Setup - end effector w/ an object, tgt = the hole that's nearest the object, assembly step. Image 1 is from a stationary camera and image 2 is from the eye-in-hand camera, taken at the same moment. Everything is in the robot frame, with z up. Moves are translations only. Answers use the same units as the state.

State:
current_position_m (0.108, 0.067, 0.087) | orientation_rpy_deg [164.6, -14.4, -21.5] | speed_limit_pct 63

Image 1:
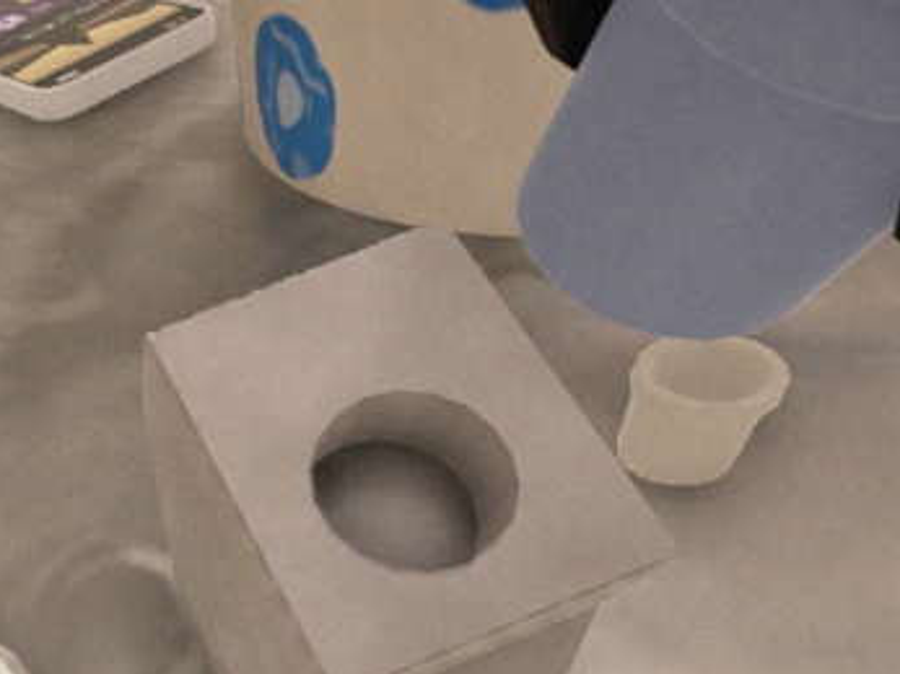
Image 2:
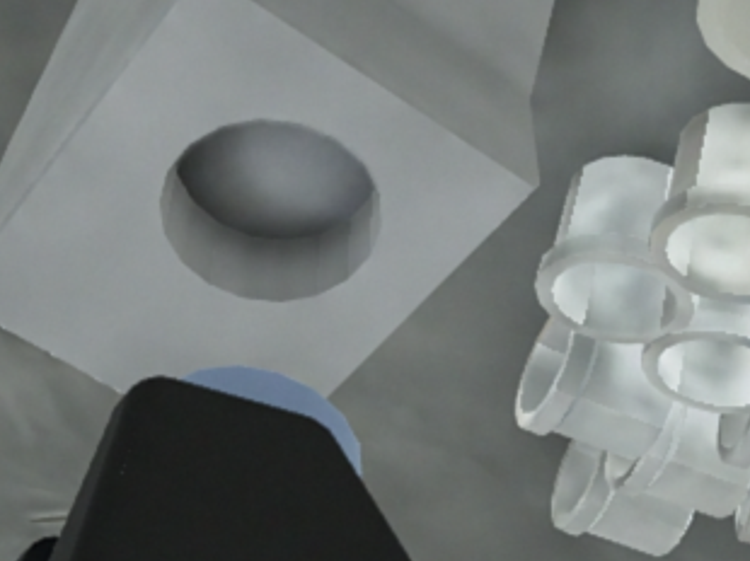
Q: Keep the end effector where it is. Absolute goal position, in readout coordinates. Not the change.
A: (0.108, 0.067, 0.087)
